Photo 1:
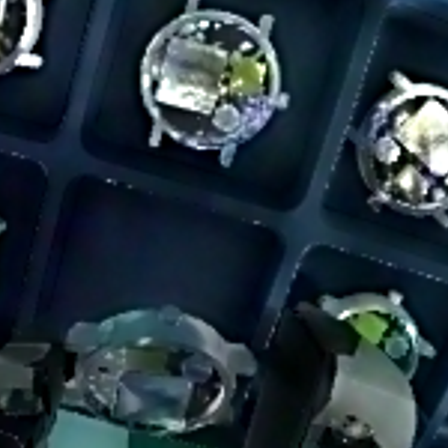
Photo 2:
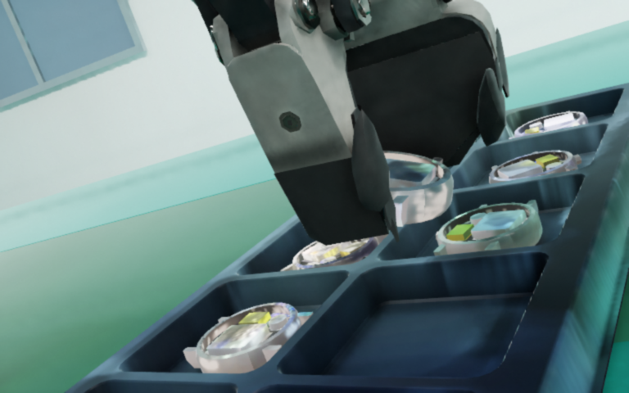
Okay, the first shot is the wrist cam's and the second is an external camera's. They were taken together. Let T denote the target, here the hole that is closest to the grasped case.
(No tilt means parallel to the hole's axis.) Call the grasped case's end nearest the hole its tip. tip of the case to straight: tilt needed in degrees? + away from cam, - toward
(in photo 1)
+20.6°
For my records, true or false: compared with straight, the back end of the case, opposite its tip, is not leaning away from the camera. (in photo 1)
False
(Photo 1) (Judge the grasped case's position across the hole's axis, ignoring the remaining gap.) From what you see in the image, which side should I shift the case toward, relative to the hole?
The left
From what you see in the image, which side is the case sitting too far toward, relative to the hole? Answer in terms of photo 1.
The right
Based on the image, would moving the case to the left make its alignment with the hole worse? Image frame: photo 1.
No
